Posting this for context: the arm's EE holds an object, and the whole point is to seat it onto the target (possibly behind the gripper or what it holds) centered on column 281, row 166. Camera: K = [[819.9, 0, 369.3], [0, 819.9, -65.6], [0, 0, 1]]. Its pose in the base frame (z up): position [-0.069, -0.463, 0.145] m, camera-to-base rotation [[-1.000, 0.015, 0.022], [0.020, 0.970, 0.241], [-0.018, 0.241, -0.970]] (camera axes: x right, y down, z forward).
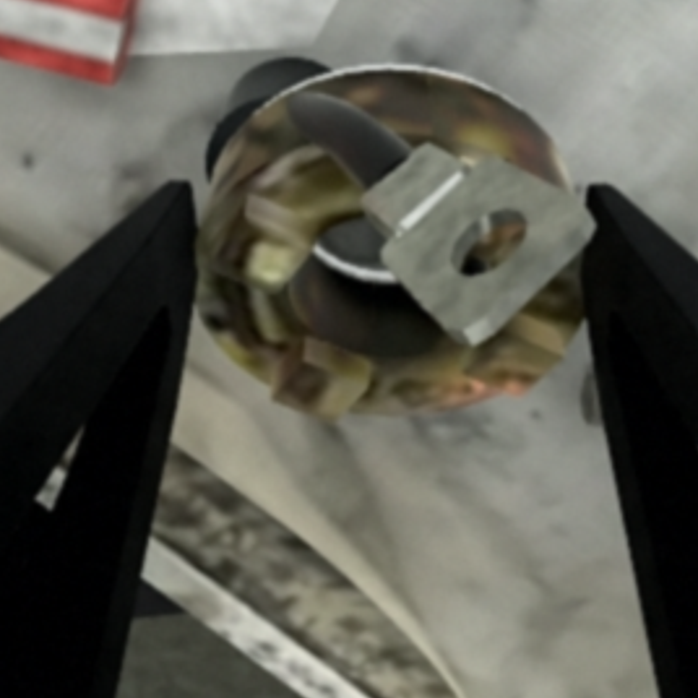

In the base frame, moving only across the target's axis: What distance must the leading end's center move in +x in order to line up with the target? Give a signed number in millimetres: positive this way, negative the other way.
+18.3
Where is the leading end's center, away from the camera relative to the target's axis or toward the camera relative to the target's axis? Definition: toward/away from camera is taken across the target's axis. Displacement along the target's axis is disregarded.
toward
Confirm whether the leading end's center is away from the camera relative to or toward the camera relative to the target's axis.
toward
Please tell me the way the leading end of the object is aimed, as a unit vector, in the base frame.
[0.00, -0.22, -0.97]
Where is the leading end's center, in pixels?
(390, 206)
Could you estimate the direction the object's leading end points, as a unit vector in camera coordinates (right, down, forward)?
[0.01, -0.45, 0.89]
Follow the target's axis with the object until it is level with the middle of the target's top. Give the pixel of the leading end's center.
(389, 155)
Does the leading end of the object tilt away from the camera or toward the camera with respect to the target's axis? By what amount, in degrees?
toward, 12.9°
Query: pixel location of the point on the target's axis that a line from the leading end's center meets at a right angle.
(269, 218)
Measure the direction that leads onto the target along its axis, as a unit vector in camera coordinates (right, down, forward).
[0.02, -0.24, 0.97]
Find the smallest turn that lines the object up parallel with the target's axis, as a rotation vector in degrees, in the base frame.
[13, 0, 0]
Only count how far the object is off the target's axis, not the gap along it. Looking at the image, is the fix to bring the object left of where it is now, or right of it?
The fix is to bring it left.
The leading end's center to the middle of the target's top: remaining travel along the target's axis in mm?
15.2 mm
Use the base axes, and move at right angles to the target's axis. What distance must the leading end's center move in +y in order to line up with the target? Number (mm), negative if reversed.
+1.9
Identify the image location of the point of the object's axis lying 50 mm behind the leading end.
(394, 596)
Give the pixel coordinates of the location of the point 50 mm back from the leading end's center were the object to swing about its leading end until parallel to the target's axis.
(394, 514)
